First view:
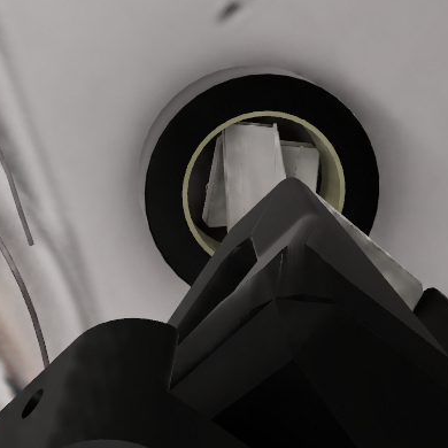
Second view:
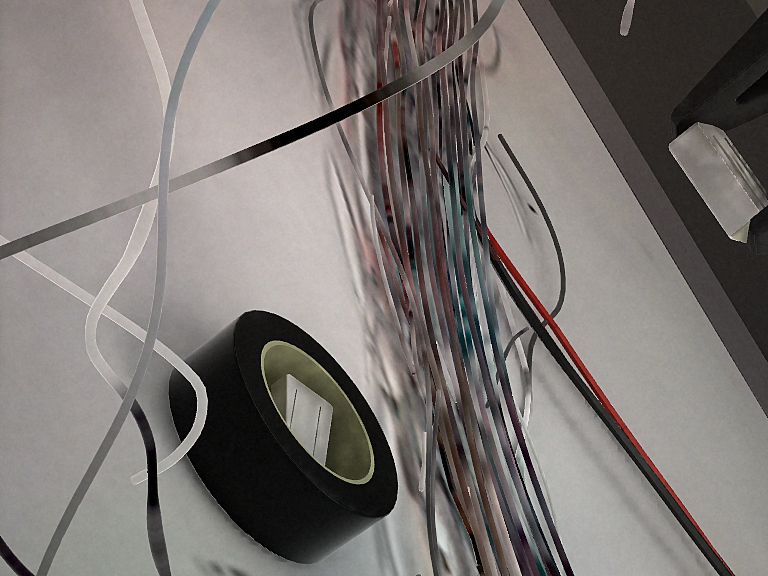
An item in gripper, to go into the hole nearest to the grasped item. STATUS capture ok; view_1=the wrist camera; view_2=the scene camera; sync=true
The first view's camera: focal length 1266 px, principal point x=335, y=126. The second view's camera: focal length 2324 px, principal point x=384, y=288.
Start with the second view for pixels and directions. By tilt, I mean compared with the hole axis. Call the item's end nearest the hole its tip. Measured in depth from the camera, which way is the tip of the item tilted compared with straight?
Toward the camera
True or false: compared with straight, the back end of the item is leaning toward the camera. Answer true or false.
false
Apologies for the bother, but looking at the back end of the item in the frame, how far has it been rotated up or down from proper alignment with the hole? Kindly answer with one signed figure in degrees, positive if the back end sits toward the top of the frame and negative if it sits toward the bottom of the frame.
+3°
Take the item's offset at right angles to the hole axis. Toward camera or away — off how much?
3.8 mm toward the camera.
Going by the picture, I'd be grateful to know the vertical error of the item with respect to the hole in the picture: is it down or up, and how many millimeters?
Down, 11.7 mm
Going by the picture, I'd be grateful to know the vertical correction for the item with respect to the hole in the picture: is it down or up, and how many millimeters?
Up, 11.7 mm
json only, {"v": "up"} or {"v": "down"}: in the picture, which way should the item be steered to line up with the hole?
{"v": "up"}
